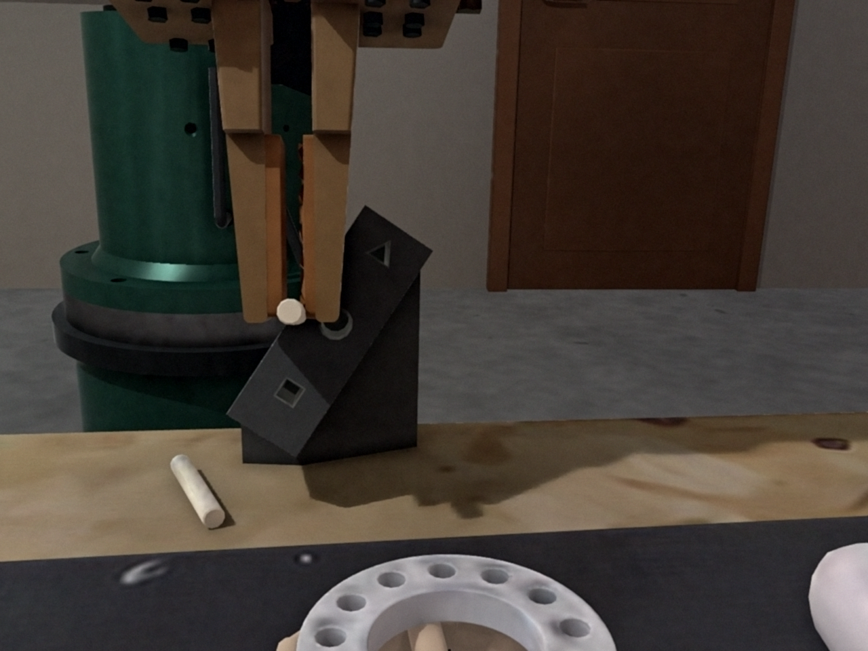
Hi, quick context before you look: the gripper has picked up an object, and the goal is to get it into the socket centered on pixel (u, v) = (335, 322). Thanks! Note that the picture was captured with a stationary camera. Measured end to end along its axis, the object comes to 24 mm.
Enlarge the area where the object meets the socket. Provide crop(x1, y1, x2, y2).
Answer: crop(200, 220, 370, 390)
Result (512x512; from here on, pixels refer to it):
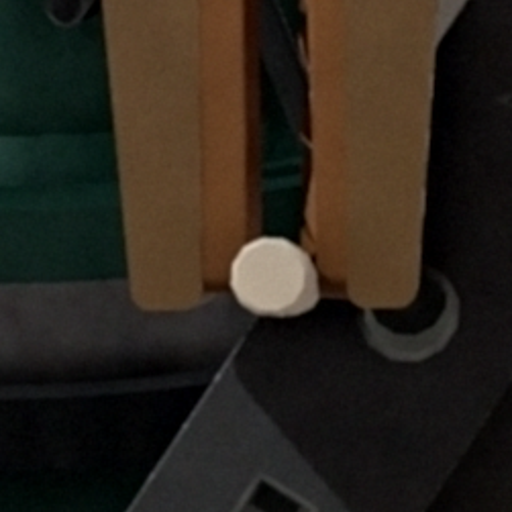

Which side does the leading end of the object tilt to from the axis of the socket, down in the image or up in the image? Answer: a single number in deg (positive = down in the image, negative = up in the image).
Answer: 5

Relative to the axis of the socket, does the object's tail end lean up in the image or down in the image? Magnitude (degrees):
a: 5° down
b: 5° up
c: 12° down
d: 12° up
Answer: b

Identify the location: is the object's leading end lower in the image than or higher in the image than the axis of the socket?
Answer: higher

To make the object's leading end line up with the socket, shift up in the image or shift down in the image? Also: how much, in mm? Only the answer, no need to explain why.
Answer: 2 mm down

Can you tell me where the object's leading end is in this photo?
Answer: x=289, y=280

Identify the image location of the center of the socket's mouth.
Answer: x=407, y=310

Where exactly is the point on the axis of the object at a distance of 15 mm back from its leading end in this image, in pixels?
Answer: x=277, y=278

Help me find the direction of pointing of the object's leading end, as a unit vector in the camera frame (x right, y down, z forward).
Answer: [-0.11, 0.00, 0.99]

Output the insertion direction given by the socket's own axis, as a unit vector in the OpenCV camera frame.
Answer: [-0.11, -0.08, 0.99]

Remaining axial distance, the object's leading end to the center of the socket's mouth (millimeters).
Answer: Can't tell exactly from nearly end-on: probably 0 to 16 mm. A look from the side would settle it.

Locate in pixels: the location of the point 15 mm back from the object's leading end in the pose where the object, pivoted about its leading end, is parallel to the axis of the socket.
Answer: x=279, y=296

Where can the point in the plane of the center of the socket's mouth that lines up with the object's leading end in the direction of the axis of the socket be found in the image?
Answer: x=290, y=280

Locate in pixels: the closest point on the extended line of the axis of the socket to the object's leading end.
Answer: x=407, y=311
